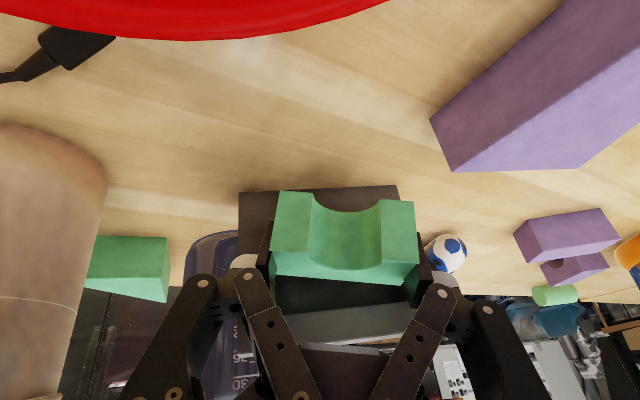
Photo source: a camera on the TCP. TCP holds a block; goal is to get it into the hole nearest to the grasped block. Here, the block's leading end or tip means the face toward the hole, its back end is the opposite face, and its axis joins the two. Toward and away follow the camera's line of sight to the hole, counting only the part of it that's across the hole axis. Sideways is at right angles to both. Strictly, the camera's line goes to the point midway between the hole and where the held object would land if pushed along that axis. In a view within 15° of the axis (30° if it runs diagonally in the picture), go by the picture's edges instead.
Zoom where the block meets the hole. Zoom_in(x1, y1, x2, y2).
zoom_in(250, 50, 520, 320)
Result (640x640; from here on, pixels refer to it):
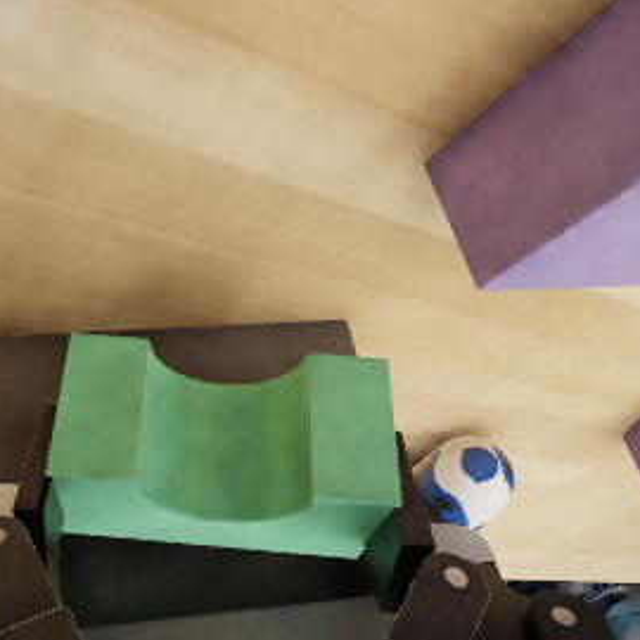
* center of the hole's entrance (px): (210,529)
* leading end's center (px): (212,477)
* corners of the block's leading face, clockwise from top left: (82,403), (349,426), (357,560), (60,533)
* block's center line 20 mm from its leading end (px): (219,444)
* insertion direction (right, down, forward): [-0.10, 0.53, 0.84]
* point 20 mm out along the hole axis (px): (223,501)
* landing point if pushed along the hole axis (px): (209,485)

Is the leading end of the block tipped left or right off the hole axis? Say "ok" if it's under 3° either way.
right

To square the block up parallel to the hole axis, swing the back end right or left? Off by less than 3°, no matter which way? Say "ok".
right

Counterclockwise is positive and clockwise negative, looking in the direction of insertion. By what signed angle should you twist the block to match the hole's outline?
+12°

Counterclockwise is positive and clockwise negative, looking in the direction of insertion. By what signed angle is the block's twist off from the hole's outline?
-12°

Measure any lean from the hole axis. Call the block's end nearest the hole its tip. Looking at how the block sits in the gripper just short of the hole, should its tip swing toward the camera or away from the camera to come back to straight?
Its tip should swing 2° toward the camera.

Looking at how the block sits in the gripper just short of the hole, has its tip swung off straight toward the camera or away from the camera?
Its tip has swung 2° away from the camera.

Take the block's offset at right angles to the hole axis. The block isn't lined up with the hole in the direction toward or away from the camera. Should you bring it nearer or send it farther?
Nearer

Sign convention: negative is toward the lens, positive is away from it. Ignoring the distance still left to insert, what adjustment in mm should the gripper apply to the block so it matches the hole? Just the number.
-11.0
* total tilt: 4°
